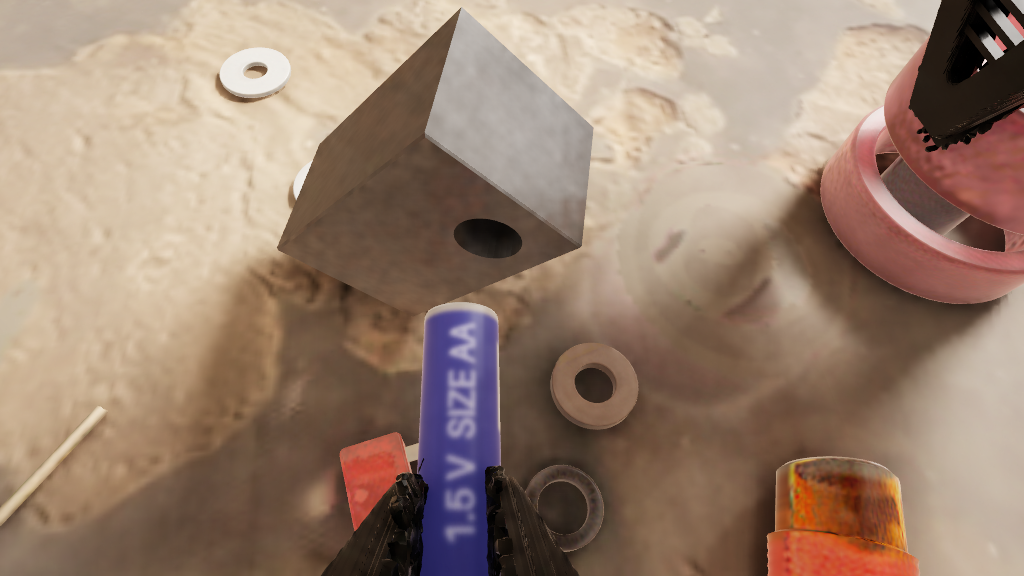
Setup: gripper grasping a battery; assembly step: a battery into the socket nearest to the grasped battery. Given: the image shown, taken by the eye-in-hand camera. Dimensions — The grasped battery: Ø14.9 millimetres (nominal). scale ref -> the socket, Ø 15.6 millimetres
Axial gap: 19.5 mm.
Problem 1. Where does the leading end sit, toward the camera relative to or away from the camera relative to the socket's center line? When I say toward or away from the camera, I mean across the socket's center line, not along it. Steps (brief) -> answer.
Leading end at (461, 310), socket at (487, 239)
Gap along the axis ≈ 19.5 mm
Pushed straight in, it lands at (477, 233)
Its miss has a component of 4.3 px toward the camera
Scale that way ≈ 2.47 px/mm
Offset = 4.3 / 2.47 = 1.7 mm
Final answer: Toward
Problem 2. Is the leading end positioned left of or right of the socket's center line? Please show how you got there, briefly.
Leading end at (461, 310), socket at (487, 239)
Gap along the axis ≈ 19.5 mm
Pushed straight in, it lands at (477, 233)
Its miss has a component of 11.0 px left
Scale that way ≈ 4.48 px/mm
Offset = 11.0 / 4.48 = 2.5 mm
Final answer: Left
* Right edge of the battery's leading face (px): (494, 311)
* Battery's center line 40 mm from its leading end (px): (458, 518)
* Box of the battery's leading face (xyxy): [428, 295, 494, 324]
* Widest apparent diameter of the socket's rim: 69 px
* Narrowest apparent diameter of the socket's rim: 38 px
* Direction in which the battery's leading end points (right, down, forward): [-0.03, -0.88, 0.47]
